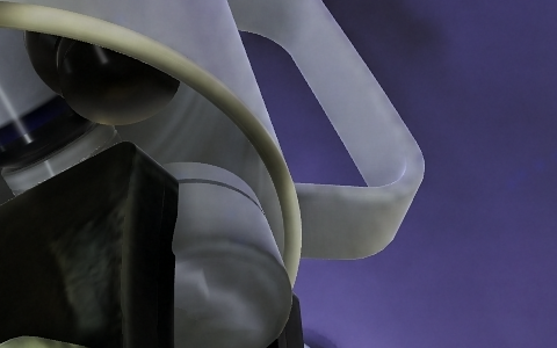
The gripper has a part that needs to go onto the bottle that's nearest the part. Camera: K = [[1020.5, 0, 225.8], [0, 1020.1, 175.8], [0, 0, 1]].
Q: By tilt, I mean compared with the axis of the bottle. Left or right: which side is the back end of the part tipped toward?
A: Right
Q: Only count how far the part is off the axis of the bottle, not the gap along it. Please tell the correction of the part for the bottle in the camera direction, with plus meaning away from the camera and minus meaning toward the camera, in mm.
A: -2 mm
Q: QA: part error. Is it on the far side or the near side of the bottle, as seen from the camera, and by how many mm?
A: Far side, 2 mm
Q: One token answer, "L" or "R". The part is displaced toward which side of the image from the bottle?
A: R
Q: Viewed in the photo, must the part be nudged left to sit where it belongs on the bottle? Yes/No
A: Yes
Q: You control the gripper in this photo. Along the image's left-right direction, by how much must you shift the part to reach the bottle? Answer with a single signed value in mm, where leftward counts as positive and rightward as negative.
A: +2 mm
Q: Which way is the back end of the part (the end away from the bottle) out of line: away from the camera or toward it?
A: Toward it
